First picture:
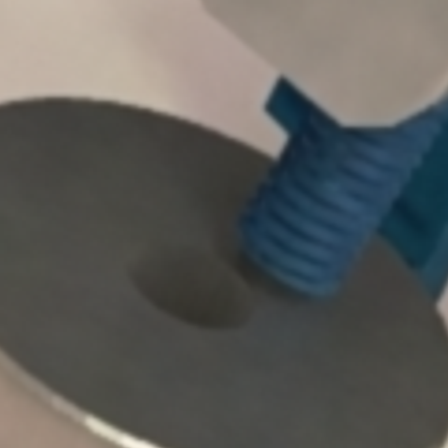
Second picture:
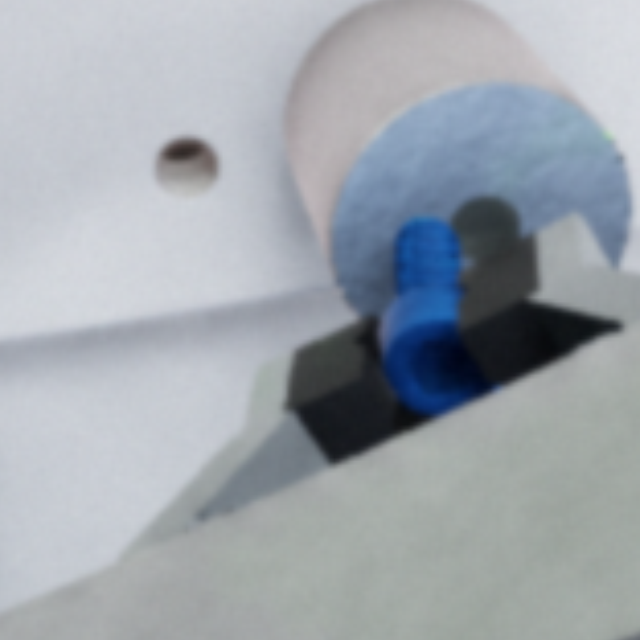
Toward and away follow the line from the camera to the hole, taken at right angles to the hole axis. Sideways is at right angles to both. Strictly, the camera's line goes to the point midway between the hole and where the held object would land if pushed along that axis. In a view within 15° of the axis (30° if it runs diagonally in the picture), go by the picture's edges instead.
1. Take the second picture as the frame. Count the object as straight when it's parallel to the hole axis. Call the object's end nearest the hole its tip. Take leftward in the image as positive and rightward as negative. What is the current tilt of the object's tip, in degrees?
-10°
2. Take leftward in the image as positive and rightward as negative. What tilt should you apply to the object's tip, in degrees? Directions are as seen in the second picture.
10°
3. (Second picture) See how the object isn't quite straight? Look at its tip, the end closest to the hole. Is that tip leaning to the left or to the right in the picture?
Right
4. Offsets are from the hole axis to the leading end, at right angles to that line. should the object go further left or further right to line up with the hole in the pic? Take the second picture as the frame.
further right
